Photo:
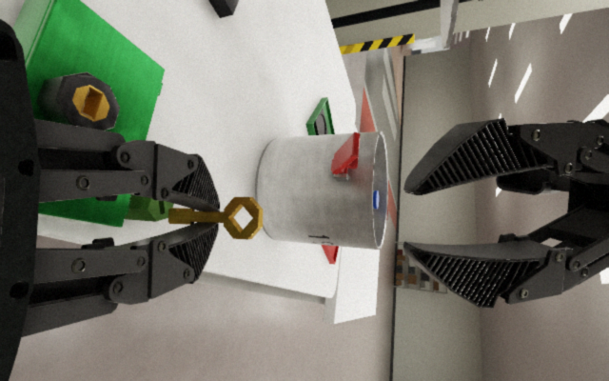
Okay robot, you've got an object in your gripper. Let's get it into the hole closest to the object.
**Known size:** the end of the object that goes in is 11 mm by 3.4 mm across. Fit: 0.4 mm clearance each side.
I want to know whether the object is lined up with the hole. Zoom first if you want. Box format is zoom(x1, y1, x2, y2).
zoom(120, 170, 220, 270)
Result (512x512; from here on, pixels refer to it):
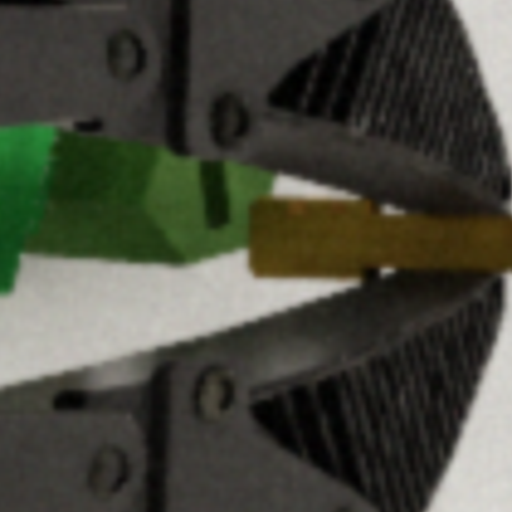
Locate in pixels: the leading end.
(251,236)
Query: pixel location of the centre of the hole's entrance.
(214,186)
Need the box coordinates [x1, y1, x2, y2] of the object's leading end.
[242, 199, 260, 273]
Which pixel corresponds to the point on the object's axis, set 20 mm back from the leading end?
(363,239)
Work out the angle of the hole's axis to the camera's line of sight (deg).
42
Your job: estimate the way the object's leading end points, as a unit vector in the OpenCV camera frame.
[-0.92, 0.01, 0.38]
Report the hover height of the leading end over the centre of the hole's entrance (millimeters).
5
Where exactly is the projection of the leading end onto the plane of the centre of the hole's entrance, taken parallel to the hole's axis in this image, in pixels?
(226,234)
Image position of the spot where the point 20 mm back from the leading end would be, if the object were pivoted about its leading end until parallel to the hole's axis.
(364,243)
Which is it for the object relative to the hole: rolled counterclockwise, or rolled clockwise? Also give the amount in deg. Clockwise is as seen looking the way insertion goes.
13° clockwise
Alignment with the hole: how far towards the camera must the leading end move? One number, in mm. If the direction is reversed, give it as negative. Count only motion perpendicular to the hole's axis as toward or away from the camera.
3
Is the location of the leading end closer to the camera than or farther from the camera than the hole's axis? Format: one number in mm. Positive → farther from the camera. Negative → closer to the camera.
3
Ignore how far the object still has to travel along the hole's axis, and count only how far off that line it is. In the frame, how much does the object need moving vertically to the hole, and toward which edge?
7 mm, toward the top edge
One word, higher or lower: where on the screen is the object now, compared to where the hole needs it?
lower
